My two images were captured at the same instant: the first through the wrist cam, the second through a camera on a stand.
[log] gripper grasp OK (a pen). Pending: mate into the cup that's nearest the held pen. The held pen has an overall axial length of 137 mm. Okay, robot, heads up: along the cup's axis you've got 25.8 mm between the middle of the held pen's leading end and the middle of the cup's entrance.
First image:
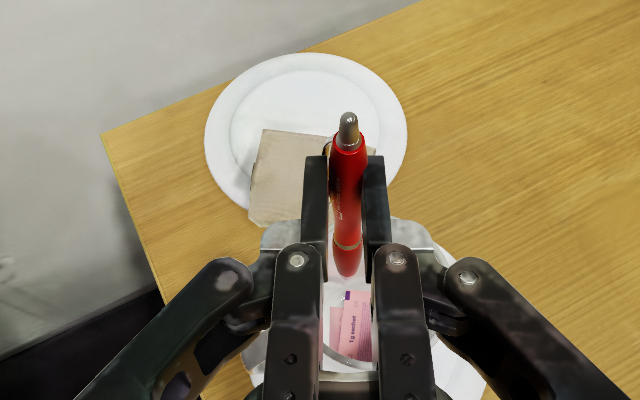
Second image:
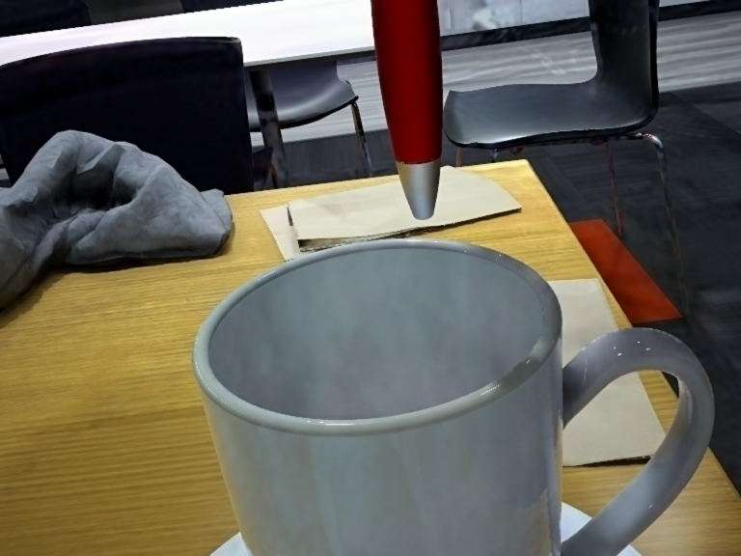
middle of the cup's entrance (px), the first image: x=372, y=285
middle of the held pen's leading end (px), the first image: x=347, y=276
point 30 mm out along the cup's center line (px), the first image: x=376, y=267
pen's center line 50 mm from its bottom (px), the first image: x=347, y=238
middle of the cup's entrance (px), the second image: x=373, y=314
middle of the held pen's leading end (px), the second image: x=423, y=217
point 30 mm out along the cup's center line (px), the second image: x=357, y=201
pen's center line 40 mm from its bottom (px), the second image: x=406, y=37
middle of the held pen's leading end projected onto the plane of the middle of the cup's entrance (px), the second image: x=432, y=315
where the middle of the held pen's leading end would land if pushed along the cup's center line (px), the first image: x=346, y=291
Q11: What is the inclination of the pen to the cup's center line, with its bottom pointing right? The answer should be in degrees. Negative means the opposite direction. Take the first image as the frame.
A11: 0.6
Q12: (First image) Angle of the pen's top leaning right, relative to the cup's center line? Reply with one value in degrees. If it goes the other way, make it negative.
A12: -0.6
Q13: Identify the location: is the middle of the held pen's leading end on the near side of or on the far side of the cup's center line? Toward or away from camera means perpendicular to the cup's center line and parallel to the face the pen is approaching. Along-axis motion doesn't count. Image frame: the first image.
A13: near side
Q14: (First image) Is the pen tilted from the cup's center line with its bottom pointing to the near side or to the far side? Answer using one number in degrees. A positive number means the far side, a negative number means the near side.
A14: -0.7
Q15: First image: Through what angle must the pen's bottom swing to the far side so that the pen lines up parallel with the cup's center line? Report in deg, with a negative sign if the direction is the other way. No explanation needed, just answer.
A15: 0.7
